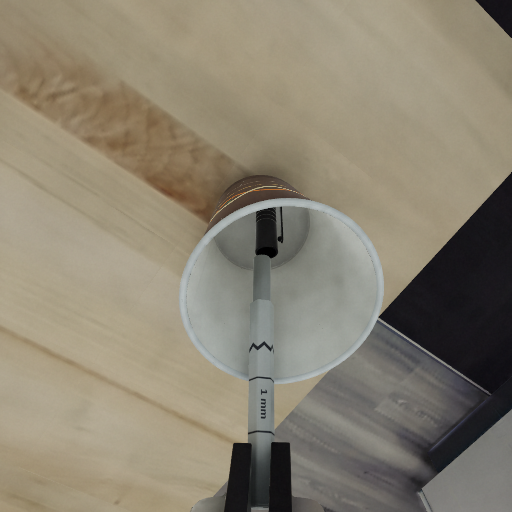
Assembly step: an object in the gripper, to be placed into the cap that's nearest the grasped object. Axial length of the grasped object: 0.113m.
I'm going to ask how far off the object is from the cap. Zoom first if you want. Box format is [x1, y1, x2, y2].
[220, 230, 320, 330]
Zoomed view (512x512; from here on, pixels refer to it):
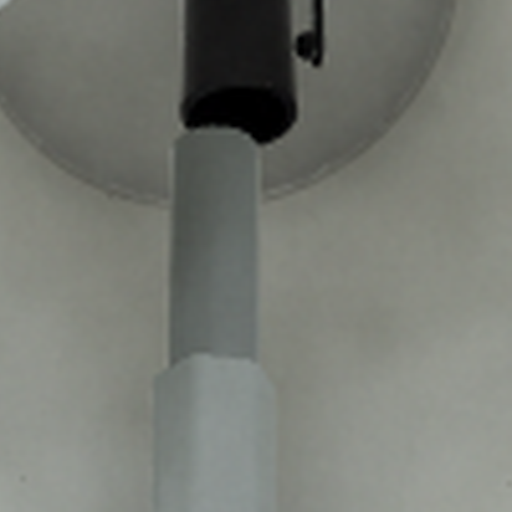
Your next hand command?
Shift the object 3 mm to the right and 3 mm away from the viewer. Then slide it straight in.
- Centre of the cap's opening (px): [238, 116]
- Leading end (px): [214, 151]
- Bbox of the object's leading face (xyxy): [171, 125, 258, 175]
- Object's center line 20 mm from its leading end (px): [214, 321]
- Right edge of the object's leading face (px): [259, 151]
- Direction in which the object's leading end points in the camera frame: [0.01, -0.82, 0.58]
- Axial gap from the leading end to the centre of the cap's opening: 7 mm
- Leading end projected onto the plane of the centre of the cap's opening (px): [214, 99]
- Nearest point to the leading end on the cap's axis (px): [239, 167]
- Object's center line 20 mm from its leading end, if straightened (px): [216, 321]
